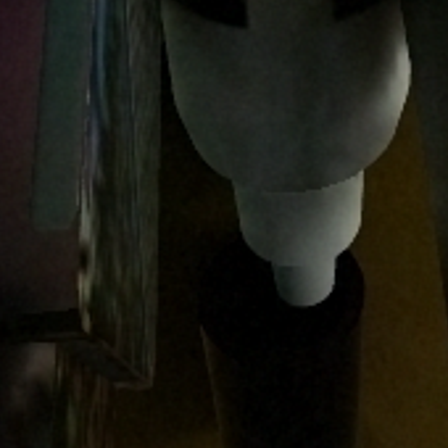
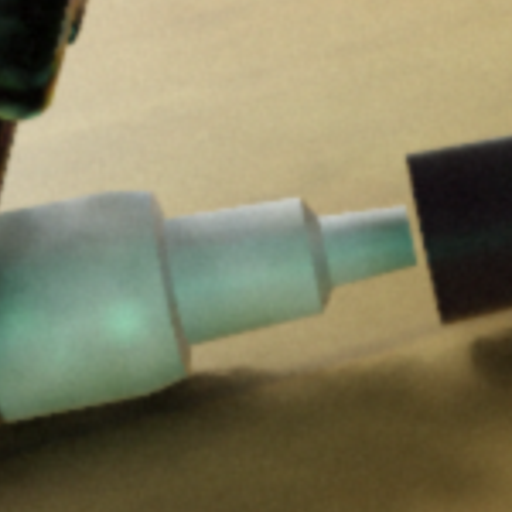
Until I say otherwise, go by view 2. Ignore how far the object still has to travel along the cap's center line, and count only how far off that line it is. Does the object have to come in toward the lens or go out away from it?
in
